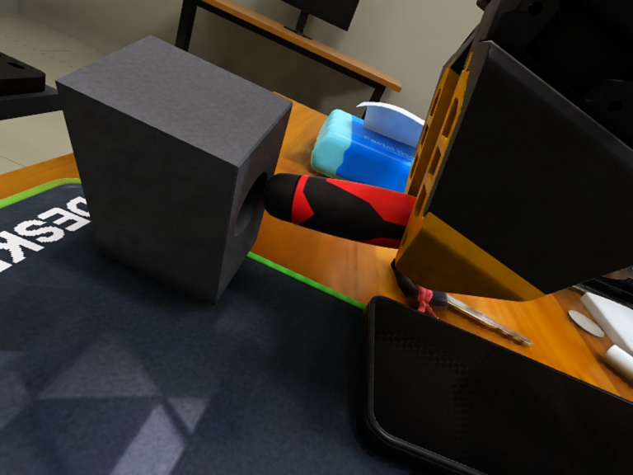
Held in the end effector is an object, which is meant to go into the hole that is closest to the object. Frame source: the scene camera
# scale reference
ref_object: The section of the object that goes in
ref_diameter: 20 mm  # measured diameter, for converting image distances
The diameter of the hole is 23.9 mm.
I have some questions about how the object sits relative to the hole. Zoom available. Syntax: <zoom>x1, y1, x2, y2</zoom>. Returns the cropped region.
<zoom>200, 110, 470, 380</zoom>
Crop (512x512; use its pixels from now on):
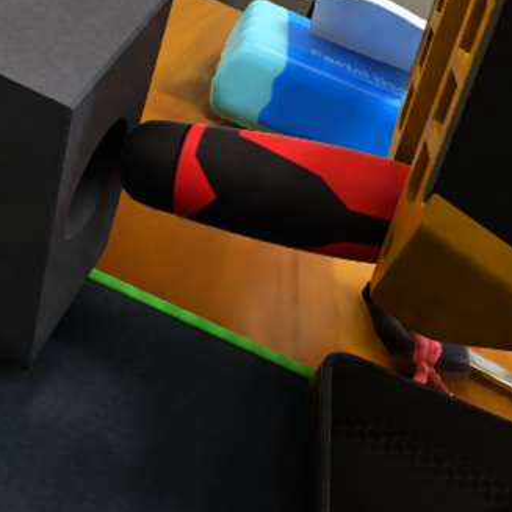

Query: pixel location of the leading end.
[123, 156]

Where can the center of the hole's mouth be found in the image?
[97, 178]

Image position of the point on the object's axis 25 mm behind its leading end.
[249, 184]

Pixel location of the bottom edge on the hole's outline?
[69, 238]

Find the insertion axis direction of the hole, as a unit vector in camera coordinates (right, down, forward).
[-0.90, -0.43, 0.01]

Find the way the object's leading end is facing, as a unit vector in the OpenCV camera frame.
[-0.96, -0.23, 0.14]

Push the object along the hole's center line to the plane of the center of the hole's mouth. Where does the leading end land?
[119, 154]

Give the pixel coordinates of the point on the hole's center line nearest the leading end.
[101, 180]

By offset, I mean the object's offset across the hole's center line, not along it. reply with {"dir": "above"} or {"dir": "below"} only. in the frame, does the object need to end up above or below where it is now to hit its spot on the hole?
{"dir": "below"}

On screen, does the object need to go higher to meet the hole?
No

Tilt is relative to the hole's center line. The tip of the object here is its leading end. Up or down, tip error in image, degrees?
Down 12.1°

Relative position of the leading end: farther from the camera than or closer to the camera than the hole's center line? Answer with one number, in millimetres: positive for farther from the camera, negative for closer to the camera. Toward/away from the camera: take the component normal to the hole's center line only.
10

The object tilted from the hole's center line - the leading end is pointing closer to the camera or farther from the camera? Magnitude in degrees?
7.7 degrees farther

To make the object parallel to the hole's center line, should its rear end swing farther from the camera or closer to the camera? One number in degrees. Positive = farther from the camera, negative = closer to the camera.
7.7
